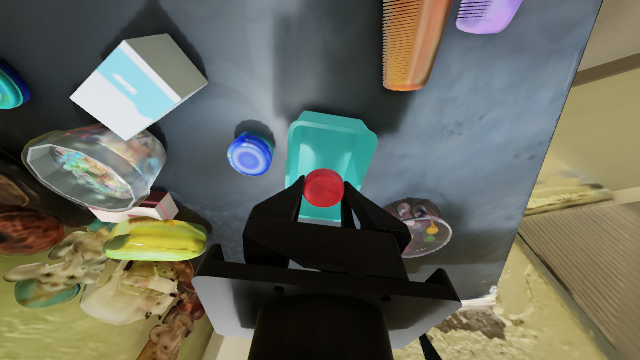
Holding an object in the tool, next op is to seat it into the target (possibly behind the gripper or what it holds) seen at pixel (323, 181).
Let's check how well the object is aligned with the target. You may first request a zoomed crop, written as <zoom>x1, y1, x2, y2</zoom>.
<zoom>250, 90, 410, 250</zoom>
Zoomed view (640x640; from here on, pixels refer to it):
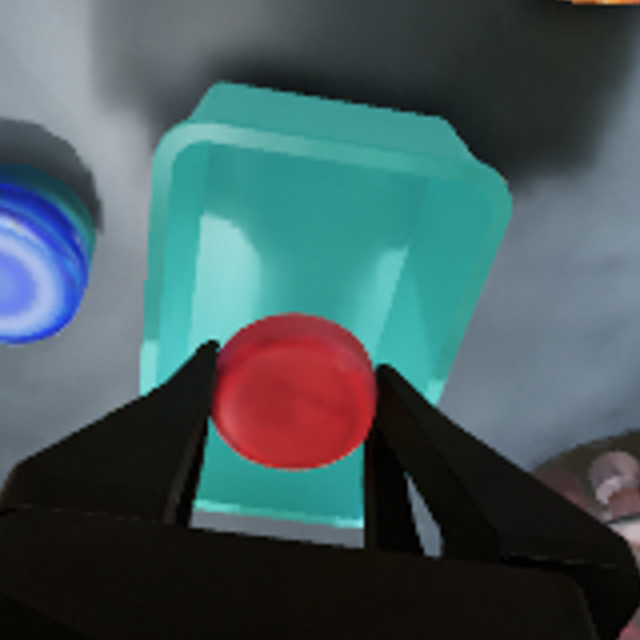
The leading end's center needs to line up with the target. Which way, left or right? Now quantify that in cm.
Right, 0.02 cm
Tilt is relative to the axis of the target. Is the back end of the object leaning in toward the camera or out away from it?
toward
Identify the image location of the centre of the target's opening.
(294, 367)
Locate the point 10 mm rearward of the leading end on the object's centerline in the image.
(293, 410)
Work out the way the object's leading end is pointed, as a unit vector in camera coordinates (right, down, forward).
[0.02, -0.57, 0.82]
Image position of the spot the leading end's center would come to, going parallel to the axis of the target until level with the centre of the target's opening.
(294, 364)
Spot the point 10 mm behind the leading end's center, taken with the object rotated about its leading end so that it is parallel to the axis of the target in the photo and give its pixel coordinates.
(292, 414)
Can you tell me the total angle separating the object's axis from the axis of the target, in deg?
7°
